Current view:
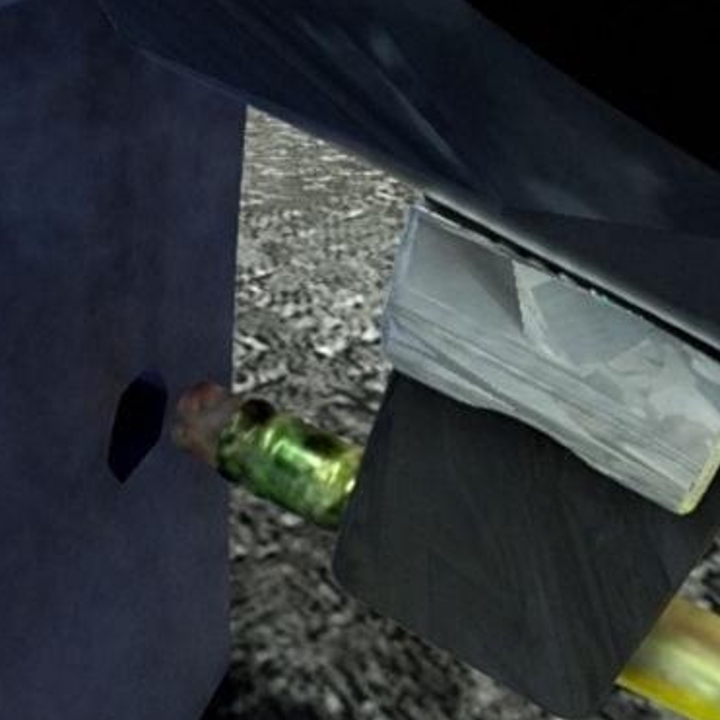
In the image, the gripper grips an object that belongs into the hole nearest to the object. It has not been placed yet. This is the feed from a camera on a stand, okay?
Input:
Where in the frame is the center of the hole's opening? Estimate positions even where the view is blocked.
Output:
[139, 426]
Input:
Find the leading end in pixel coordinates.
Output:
[189, 411]
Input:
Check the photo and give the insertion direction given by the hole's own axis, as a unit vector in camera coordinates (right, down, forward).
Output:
[-0.95, -0.29, 0.04]
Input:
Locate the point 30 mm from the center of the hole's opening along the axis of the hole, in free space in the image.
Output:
[473, 530]
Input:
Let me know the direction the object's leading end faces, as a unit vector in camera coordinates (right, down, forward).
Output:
[-0.89, -0.43, 0.16]
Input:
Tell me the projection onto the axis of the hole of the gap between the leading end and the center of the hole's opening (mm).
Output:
4.1
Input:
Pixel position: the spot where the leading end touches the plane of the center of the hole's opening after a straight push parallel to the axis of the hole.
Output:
[148, 399]
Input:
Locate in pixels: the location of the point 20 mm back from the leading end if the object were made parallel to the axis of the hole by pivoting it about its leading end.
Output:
[412, 480]
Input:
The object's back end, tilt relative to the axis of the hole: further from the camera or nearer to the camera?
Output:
nearer
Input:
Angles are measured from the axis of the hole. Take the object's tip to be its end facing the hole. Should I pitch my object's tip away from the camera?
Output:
No.
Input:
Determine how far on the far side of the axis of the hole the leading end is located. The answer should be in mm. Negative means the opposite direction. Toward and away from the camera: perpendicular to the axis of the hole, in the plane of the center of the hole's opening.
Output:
0.1
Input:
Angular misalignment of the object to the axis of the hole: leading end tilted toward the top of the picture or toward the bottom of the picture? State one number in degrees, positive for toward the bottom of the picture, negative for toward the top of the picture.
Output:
-9
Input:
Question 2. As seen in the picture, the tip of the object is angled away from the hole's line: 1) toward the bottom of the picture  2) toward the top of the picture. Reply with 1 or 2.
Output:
2
